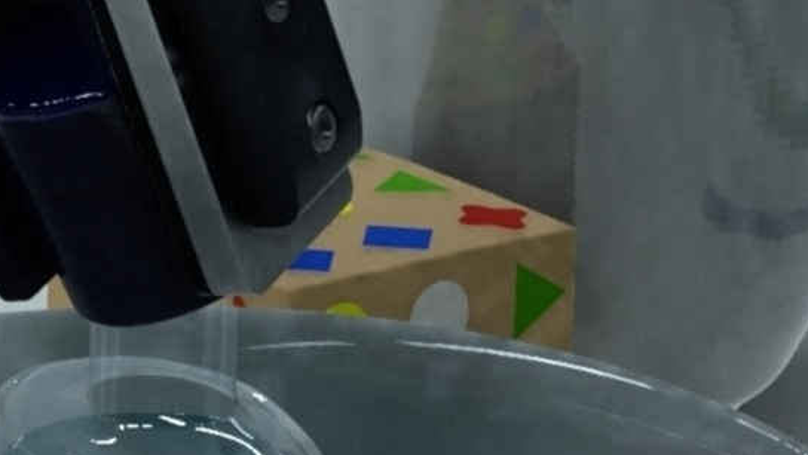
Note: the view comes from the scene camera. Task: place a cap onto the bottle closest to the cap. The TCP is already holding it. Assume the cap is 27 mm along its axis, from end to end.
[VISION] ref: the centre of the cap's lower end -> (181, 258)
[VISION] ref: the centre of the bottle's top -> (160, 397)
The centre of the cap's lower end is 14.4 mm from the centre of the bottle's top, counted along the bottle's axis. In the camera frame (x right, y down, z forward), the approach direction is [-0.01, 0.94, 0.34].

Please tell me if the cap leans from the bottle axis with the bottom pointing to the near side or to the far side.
far side
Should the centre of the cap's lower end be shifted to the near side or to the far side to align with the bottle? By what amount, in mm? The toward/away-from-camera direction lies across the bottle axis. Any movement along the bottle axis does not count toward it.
1.7 mm to the near side
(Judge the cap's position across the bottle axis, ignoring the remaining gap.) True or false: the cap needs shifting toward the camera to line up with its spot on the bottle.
True
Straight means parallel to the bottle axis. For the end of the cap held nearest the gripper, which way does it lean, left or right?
left
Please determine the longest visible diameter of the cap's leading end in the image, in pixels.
237
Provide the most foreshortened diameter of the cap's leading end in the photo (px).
109
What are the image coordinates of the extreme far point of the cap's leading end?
(174, 204)
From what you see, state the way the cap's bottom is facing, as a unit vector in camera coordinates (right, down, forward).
[0.39, 0.80, 0.46]
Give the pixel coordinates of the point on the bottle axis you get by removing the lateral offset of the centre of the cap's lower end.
(163, 263)
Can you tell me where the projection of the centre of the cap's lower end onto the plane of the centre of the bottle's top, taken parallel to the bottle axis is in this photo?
(177, 392)
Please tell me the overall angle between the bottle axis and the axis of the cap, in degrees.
25
